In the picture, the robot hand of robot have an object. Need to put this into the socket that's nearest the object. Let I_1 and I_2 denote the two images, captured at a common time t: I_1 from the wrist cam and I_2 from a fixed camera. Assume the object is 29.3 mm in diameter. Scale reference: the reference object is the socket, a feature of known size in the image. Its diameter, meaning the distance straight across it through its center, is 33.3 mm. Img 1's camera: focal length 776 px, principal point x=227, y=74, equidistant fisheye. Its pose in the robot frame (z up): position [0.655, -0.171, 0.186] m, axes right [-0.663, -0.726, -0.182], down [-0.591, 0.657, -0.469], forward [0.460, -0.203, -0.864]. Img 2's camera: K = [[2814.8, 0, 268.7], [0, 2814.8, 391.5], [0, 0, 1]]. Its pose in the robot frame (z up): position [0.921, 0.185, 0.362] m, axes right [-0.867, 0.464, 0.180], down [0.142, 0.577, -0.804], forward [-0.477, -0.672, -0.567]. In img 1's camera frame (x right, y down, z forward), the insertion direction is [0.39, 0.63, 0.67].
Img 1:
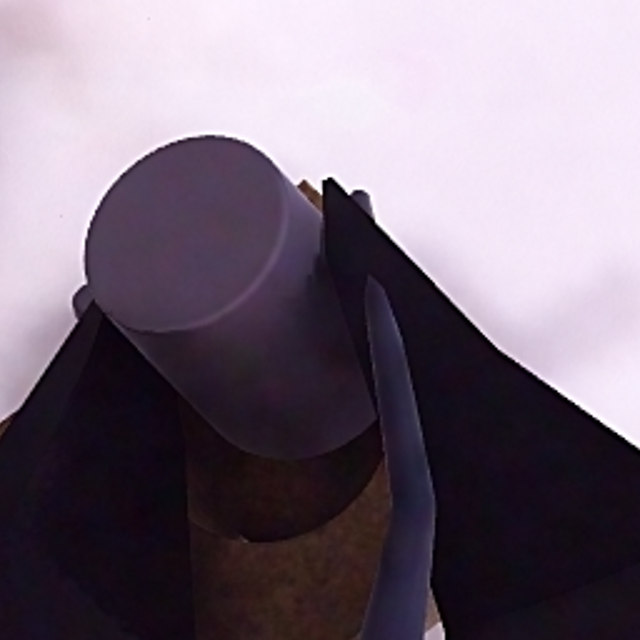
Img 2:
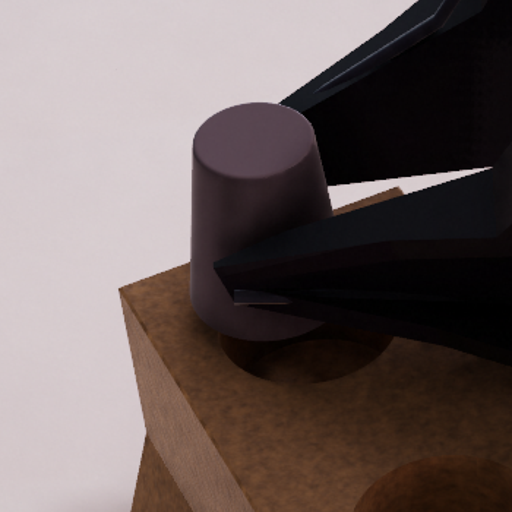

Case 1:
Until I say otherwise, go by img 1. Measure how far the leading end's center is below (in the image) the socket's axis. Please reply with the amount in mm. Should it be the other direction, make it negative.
-8

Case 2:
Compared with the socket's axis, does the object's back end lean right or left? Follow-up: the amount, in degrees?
0 degrees

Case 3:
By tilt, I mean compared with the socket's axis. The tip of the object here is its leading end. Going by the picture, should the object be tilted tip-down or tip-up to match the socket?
tip-down
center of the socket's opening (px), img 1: x=265, y=419
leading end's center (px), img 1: x=295, y=350
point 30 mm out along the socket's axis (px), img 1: x=161, y=334
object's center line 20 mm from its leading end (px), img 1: x=237, y=290
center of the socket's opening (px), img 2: x=308, y=320
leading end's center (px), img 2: x=269, y=286
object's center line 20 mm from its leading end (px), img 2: x=260, y=203
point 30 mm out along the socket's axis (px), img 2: x=291, y=194
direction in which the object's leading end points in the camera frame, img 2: [0.08, 0.71, 0.69]
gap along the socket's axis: 3 mm
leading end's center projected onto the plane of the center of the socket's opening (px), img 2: x=271, y=298
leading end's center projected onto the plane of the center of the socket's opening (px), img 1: x=302, y=358
